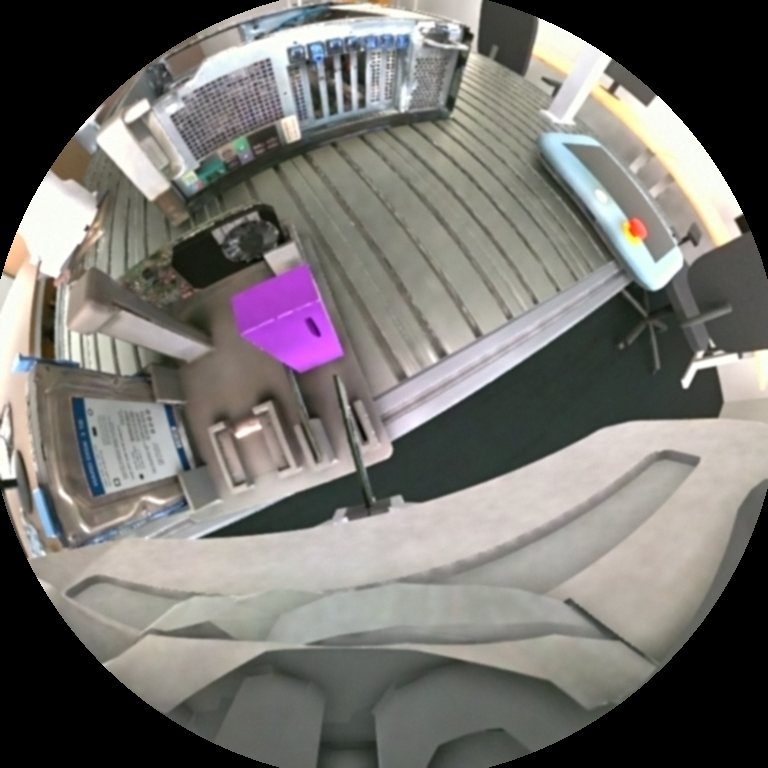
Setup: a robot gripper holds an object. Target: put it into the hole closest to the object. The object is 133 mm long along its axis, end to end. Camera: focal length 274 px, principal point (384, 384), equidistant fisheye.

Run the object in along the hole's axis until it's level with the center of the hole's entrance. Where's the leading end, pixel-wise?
(318, 324)
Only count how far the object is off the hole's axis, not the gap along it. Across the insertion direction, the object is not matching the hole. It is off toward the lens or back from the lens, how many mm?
Toward the lens, 3.1 mm.
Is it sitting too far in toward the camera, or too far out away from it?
Too far in toward the camera
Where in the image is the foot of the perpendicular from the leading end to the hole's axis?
(333, 383)
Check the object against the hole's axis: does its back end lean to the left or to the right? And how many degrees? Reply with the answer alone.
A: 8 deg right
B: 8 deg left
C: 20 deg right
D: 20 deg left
B
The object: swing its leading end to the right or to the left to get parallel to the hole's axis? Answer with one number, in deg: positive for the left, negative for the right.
8
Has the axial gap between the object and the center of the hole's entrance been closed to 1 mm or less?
No
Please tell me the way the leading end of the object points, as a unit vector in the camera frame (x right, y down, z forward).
[-0.25, -0.96, 0.13]
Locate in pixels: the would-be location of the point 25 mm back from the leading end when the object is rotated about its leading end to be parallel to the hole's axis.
(358, 428)
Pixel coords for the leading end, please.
(338, 380)
